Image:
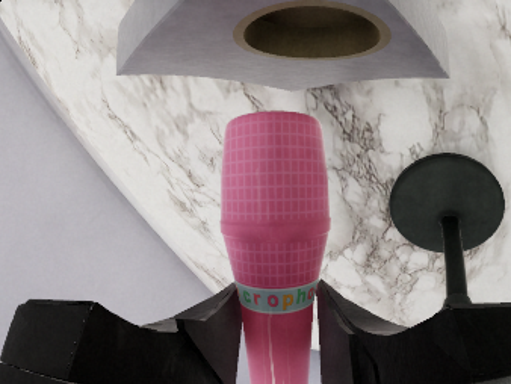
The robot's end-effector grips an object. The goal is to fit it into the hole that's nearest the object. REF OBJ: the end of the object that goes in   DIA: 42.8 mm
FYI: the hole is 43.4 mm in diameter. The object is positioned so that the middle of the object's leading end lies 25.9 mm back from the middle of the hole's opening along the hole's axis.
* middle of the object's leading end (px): [273, 120]
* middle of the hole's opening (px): [312, 37]
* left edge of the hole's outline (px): [244, 39]
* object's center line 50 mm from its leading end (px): [275, 234]
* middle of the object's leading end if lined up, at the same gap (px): [314, 107]
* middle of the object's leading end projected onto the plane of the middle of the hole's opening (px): [272, 64]
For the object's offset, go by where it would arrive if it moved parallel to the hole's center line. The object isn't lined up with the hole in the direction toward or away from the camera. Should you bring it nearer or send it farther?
Nearer
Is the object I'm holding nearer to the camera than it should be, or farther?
It's farther than it should be.
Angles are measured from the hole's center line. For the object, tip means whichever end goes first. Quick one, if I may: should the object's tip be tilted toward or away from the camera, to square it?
Toward
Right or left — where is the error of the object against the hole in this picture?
Left
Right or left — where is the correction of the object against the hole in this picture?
Right
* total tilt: 4 degrees
